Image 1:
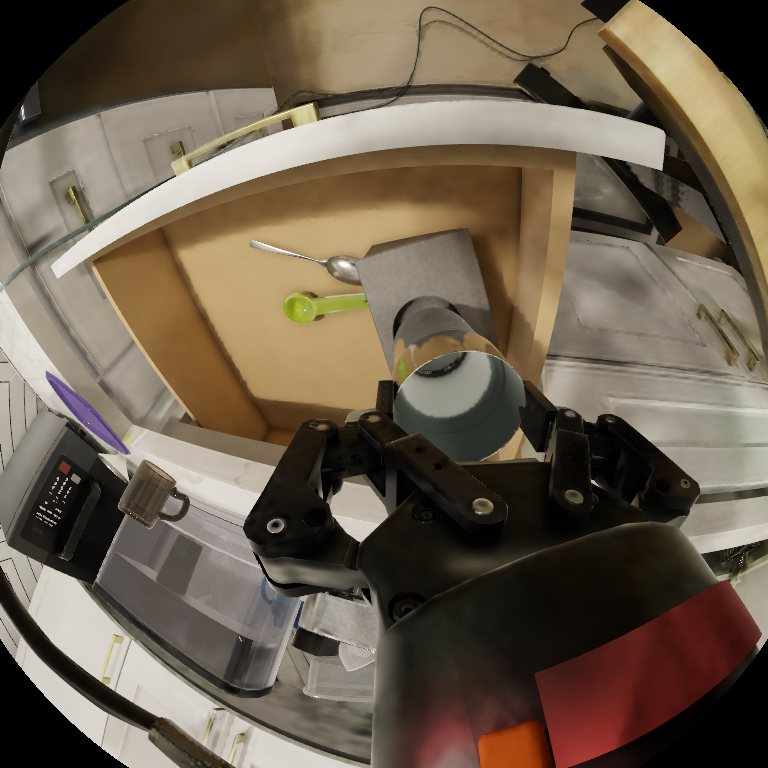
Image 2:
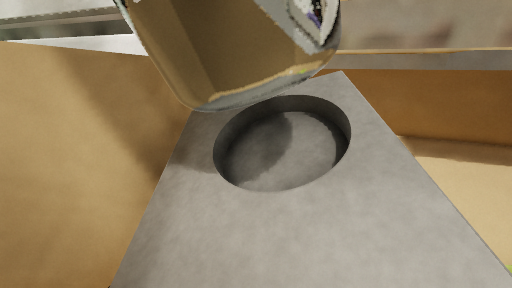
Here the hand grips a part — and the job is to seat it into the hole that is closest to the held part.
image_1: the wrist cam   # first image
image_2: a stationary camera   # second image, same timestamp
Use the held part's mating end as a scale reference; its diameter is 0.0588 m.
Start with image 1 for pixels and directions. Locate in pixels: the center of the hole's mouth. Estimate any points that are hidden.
(428, 332)
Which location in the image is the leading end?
(432, 342)
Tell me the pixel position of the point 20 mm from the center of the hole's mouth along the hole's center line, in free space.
(429, 337)
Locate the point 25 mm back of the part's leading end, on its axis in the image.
(437, 355)
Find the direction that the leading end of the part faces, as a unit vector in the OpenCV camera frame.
[-0.01, -0.47, 0.88]
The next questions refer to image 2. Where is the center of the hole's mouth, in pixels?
(275, 132)
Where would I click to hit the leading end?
(258, 80)
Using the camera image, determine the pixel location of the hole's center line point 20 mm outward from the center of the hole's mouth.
(263, 92)
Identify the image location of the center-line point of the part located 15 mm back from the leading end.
(244, 37)
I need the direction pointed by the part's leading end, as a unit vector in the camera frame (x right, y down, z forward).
[0.34, 0.78, 0.52]
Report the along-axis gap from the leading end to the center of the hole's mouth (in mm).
23.4
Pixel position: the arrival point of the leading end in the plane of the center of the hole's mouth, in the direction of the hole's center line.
(272, 127)
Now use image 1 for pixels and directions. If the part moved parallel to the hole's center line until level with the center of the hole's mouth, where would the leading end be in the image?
(431, 336)
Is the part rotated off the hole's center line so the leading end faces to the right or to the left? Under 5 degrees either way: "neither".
left
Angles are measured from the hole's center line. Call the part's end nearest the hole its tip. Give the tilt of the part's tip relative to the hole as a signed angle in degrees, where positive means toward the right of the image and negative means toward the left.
-6.2°
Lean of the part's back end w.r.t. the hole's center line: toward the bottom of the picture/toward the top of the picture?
down
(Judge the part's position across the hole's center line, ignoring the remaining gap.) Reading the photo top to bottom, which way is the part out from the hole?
Toward the bottom
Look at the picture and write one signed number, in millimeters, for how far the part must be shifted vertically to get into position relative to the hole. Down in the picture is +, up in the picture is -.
-3.4 mm
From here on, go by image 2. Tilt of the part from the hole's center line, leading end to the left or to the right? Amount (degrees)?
2.5 degrees right
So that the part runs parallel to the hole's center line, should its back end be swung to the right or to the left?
right
